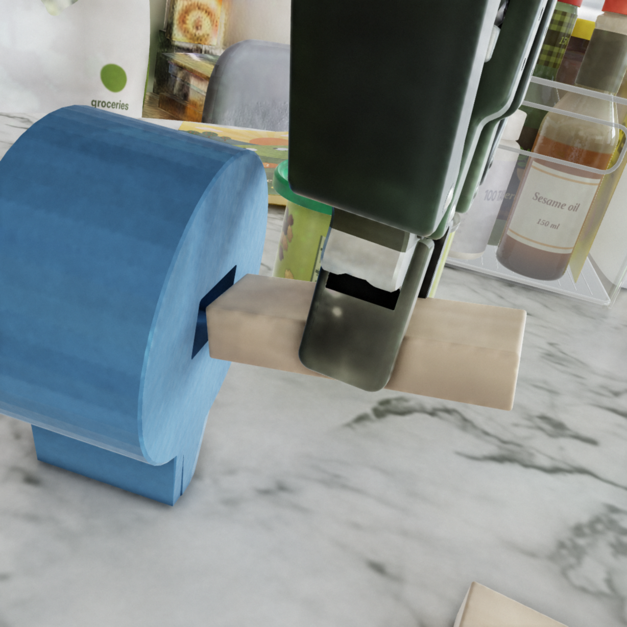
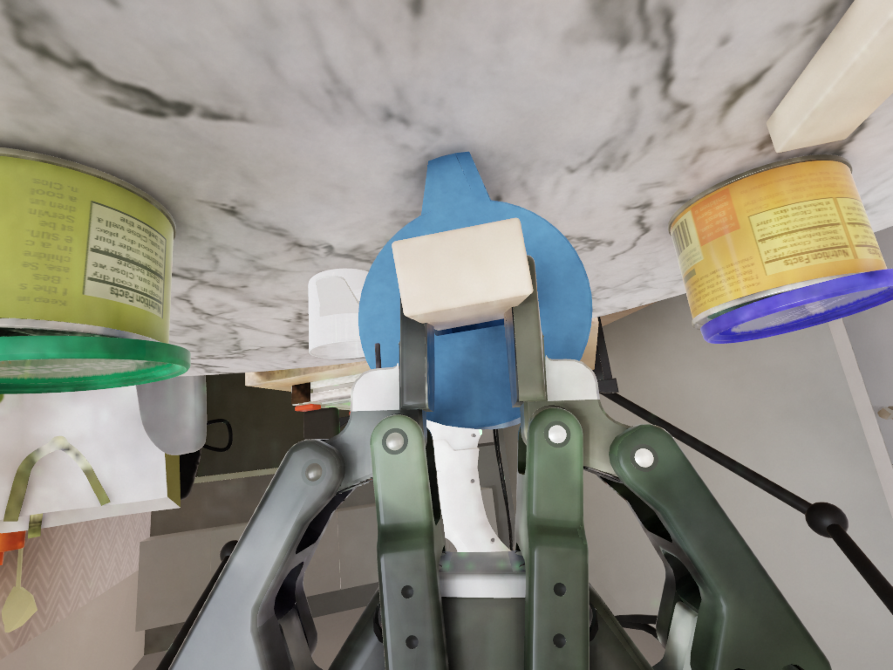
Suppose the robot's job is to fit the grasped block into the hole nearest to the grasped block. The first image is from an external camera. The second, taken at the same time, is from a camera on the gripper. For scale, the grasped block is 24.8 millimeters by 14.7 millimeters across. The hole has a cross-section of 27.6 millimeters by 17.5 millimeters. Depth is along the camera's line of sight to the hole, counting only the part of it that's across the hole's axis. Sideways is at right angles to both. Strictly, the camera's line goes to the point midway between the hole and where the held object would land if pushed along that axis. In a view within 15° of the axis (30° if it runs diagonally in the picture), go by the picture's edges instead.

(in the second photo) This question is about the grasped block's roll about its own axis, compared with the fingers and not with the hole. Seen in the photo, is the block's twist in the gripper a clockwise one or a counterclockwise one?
It's a counterclockwise twist.

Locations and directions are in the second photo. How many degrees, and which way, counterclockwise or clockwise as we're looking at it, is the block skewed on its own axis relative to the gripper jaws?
8 degrees counterclockwise

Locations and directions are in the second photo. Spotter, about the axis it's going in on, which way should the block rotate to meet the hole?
Clockwise

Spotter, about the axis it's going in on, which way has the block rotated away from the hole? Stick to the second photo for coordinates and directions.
Counterclockwise

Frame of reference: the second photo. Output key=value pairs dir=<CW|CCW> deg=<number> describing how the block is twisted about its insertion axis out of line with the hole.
dir=CCW deg=2

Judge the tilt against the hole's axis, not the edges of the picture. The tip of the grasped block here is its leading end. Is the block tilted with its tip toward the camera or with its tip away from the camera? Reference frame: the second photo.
It's tilted 14° with its tip away from the camera.

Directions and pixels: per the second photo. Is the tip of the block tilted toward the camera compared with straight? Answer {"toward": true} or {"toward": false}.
{"toward": false}

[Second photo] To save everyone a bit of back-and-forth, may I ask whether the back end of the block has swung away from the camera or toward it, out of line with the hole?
Toward

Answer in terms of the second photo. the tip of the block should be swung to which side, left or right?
right

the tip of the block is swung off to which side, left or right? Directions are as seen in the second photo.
left

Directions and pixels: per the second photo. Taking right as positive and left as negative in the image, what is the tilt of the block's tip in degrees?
-2°
